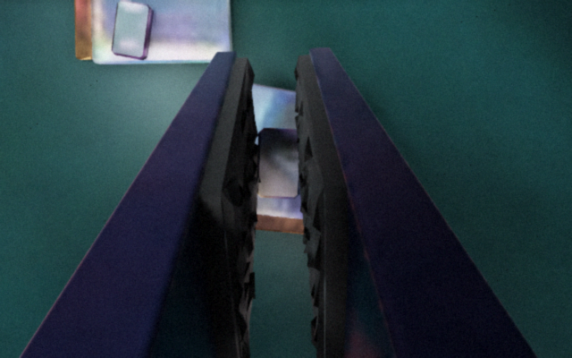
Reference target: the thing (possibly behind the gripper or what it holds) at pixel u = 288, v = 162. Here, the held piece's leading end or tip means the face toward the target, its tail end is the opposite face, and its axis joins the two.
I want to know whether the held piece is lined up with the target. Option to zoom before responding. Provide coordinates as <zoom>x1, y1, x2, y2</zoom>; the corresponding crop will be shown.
<zoom>150, 0, 440, 290</zoom>
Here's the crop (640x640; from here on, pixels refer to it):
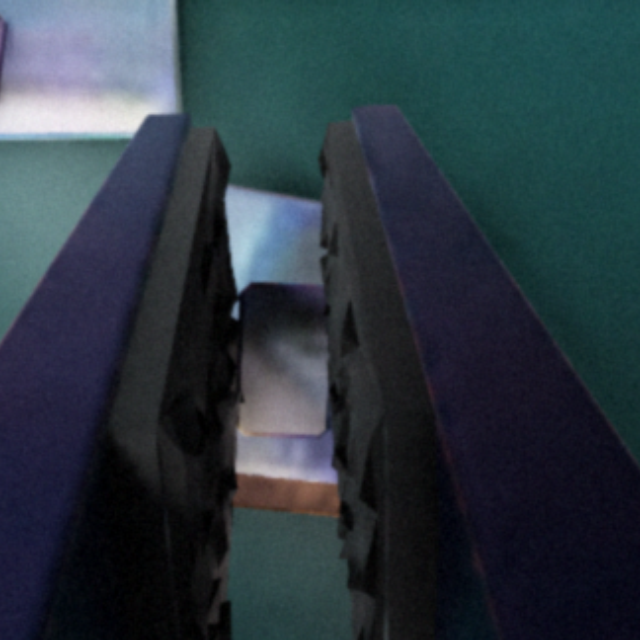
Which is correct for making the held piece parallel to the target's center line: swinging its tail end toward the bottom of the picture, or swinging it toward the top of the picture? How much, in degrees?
Up, 1°
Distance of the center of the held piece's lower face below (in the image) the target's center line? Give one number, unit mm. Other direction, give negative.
-3.0
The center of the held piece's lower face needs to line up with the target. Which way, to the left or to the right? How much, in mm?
Right, 2.2 mm
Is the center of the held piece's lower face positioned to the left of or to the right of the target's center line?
Left
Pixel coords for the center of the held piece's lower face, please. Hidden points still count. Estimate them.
(285, 358)
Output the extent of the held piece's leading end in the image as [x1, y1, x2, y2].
[234, 280, 337, 435]
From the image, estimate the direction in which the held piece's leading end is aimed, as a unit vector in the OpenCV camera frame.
[-0.01, -0.14, 0.99]
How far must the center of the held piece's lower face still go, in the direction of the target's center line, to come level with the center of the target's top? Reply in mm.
Can't tell exactly when looking along the axis: roughly 25 to 39 mm. A side view would settle it.
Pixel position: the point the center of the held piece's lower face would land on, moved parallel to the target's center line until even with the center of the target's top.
(288, 333)
